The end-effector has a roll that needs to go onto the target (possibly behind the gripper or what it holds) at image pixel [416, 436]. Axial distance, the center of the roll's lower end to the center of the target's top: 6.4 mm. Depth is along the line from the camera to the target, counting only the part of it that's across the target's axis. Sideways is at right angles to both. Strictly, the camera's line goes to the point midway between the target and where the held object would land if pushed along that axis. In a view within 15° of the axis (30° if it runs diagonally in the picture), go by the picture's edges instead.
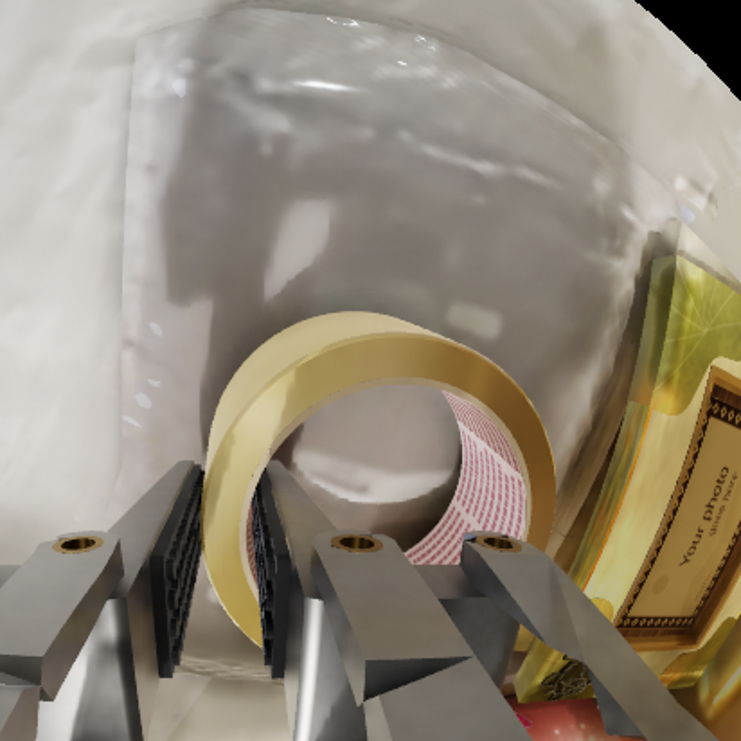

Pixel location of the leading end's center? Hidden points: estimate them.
(358, 467)

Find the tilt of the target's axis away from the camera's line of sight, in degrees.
32°

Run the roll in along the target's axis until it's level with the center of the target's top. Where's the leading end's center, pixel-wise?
(353, 459)

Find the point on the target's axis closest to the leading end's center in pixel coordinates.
(423, 444)

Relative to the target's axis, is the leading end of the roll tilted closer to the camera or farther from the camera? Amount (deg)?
farther, 5°

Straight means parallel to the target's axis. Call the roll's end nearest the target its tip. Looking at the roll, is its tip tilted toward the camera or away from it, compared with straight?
away

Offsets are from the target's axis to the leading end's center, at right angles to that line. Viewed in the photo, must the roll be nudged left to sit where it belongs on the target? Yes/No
No

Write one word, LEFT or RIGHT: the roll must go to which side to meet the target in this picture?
RIGHT
